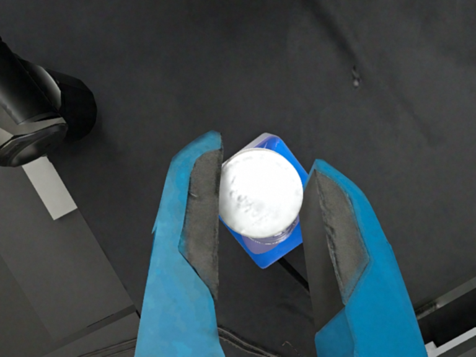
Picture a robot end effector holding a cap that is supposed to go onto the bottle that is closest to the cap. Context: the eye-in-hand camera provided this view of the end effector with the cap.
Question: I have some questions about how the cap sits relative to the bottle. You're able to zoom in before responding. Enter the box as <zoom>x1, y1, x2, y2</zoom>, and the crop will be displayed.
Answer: <zoom>130, 40, 380, 290</zoom>
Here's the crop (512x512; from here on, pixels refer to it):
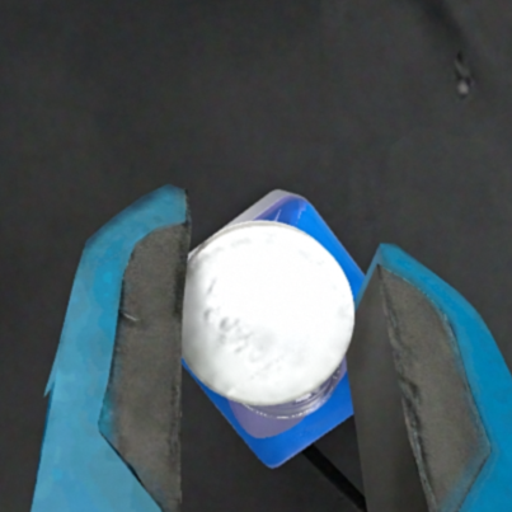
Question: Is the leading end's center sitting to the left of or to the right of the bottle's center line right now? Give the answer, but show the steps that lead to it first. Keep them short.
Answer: Leading end at [260, 303], bottle at [280, 363]
Gap along the axis ≈ 20.3 mm
Pushed straight on, it lands at [258, 291]
Its miss has a component of 22.1 px left
Scale that way ≈ 3.66 px/mm
Offset = 22.1 / 3.66 = 6.0 mm
=> Left
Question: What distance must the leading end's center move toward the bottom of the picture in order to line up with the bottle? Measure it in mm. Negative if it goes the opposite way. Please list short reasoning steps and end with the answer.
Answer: Leading end at [260, 303], bottle at [280, 363]
Gap along the axis ≈ 20.3 mm
Pushed straight on, it lands at [258, 291]
Its miss has a component of 71.5 px toward the top of the picture
Scale that way ≈ 3.59 px/mm
Offset = 71.5 / 3.59 = 19.9 mm
=> +19.9
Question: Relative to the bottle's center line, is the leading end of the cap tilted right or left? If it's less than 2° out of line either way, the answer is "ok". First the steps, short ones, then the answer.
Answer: Leading end at [260, 303]
20 mm back along its center line: [262, 315]
If it were straight, that would be at [261, 319]
The difference has a component of 0.6 px right
At about 4.63 px/mm, that's 0.6 / 4.63 = 0.1 mm
Its back end leans asin(0.1 / 20) = 0° that way
=> ok
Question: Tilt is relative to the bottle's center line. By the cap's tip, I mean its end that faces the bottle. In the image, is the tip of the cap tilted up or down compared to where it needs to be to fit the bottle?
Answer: down
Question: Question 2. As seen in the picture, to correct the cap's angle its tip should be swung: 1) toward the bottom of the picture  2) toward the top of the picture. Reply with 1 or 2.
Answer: 2
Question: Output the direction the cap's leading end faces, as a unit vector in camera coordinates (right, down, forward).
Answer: [0.03, -0.10, 0.99]
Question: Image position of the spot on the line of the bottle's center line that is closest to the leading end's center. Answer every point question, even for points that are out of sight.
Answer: [283, 383]
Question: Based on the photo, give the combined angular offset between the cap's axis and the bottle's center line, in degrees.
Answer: 2
